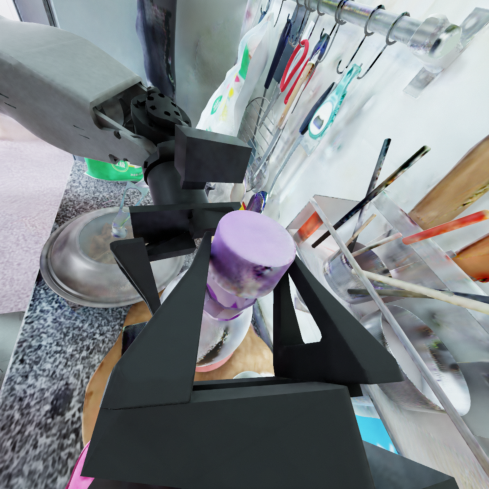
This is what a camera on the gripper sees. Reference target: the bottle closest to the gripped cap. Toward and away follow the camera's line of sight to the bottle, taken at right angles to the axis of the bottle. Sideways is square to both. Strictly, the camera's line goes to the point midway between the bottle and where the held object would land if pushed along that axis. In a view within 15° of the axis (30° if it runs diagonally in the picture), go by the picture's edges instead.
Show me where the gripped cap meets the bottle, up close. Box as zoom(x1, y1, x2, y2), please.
zoom(180, 220, 320, 360)
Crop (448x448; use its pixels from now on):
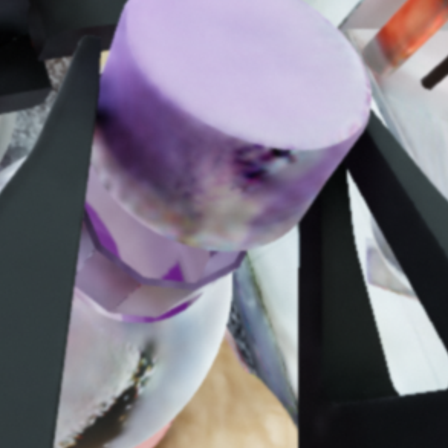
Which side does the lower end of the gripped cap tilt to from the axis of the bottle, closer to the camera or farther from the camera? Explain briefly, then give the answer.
Lower end at (204, 142)
20 mm back along its center line: (238, 75)
If it were straight, that would be at (246, 91)
The difference has a component of 9.2 px farther from the camera
At about 4.02 px/mm, that's 9.2 / 4.02 = 2.3 mm
Its upper end leans asin(2.3 / 20) = 7° that way, so its lower end points closer to the camera
So: Closer
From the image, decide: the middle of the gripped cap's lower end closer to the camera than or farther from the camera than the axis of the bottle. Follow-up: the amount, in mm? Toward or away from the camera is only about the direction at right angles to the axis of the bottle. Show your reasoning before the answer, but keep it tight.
Lower end at (204, 142), bottle at (173, 188)
Gap along the axis ≈ 11.8 mm
Pushed straight on, it lands at (184, 166)
Its miss has a component of 22.9 px farther from the camera
Scale that way ≈ 3.94 px/mm
Offset = 22.9 / 3.94 = 5.8 mm
So: 5.8 mm farther
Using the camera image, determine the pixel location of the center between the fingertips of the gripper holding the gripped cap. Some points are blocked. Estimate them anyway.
(210, 72)
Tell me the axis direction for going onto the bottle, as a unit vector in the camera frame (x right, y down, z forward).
[-0.38, 0.55, 0.75]
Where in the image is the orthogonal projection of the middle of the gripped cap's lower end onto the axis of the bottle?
(193, 164)
